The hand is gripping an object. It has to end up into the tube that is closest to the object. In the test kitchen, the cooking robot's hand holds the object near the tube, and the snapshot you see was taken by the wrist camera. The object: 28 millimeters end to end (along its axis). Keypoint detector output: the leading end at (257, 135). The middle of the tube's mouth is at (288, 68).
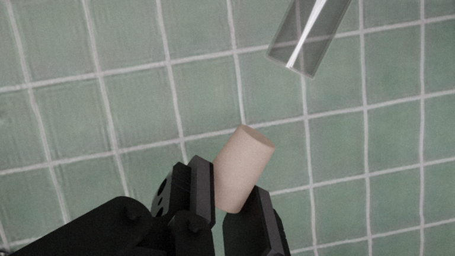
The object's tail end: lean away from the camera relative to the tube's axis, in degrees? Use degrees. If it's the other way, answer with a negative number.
0
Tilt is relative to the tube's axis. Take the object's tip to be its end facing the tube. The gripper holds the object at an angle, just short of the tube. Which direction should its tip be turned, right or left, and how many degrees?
Left, 7 degrees
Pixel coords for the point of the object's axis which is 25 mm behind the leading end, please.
(221, 191)
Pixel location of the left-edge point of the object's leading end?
(239, 123)
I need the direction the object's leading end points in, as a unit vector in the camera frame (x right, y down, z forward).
[0.52, -0.83, -0.21]
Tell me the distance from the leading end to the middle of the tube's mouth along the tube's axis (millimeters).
25.5 mm
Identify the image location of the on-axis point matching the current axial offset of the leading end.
(257, 132)
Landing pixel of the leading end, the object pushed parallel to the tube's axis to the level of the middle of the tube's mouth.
(289, 69)
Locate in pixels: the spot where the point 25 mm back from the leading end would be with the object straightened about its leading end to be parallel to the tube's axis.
(228, 196)
